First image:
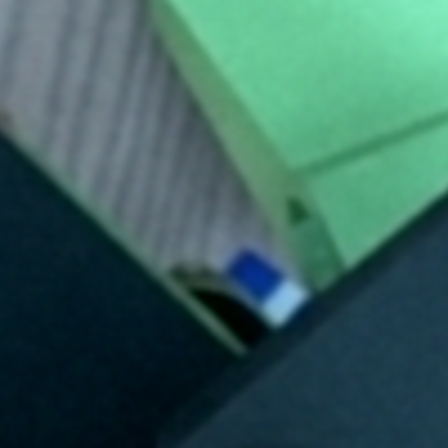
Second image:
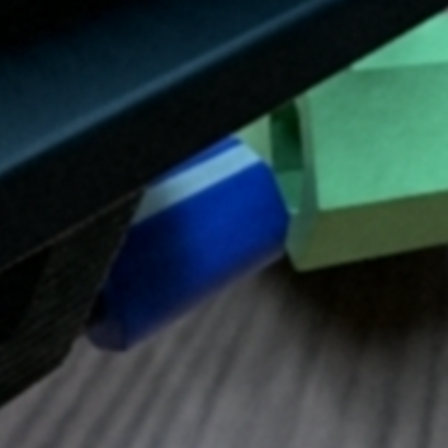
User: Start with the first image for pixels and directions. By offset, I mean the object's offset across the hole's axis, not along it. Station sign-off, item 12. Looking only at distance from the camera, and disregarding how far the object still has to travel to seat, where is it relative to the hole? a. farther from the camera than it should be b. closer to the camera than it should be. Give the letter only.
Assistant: a
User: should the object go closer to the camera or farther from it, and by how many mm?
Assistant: closer to the camera, 5.3 mm
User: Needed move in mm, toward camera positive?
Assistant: 5.3 mm
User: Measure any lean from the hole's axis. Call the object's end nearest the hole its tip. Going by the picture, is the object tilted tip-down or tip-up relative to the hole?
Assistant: tip-up
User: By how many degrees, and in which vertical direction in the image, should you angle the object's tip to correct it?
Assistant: 25.4° down
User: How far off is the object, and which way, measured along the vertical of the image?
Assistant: 3.1 mm toward the bottom
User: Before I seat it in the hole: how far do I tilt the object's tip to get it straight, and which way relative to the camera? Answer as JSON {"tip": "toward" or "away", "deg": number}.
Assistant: {"tip": "away", "deg": 4.3}
